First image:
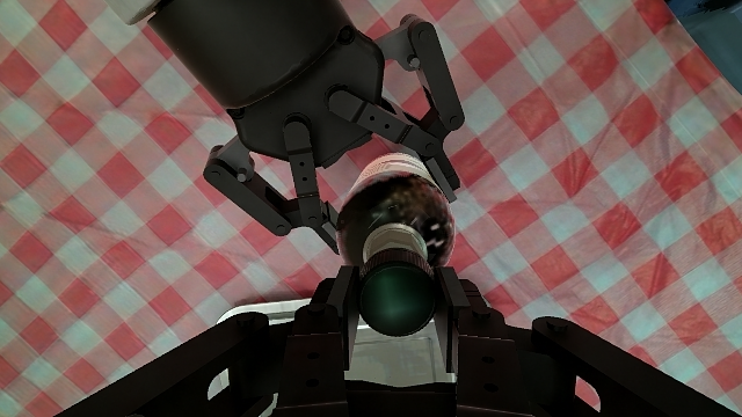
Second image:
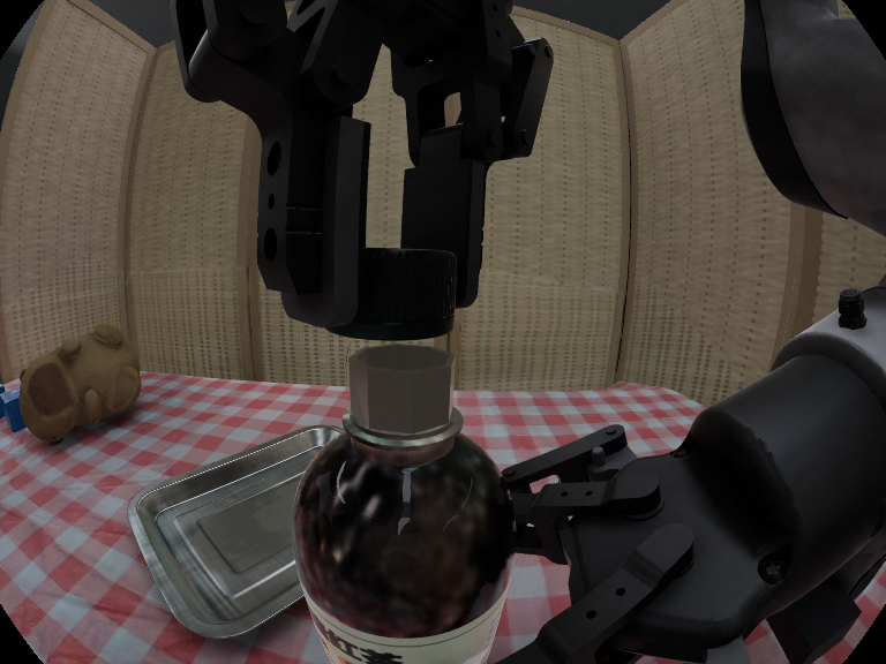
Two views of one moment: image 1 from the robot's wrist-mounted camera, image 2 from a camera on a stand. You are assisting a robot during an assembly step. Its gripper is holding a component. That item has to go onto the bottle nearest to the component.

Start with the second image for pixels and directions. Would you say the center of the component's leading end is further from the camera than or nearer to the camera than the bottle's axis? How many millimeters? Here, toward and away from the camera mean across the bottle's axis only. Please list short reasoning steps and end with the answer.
The second image: leading end at [388, 325], bottle at [403, 356]
The first image: leading end at [396, 282], bottle at [395, 266]
Let g be the gap along the axis, d the offset away from the second image's camera, and s the offset to the right in the second image
s ≈ -3.3 mm
In the second image it looks 6.9 mm out along the axis: 0.96 g + 0.27 d + 0.01 s = 6.9
In the first image it looks 0.5 mm across the axis (right is positive): -0.68 d - 0.73 s = 0.5
Solving: g = 6.4 mm, d = 2.8 mm
Final answer: 2.8 mm further
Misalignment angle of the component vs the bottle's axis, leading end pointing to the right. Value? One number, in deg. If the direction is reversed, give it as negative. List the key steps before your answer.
Leading end at [388, 325]
10 mm back along its center line: [389, 282]
If it were straight, that would be at [389, 282]
The difference has a component of 0.4 px to the right
At about 4.43 px/mm, that's 0.4 / 4.43 = 0.1 mm
Its rear end leans asin(0.1 / 10) = 1° that way, so its leading end points to the left
Final answer: -1
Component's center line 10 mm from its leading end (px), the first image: [396, 293]
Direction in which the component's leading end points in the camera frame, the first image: [0.05, -0.20, 0.98]
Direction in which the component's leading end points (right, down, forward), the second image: [-0.05, 0.98, 0.21]
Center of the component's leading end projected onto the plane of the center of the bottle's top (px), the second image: [388, 352]
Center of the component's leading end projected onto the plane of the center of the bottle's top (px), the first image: [396, 276]
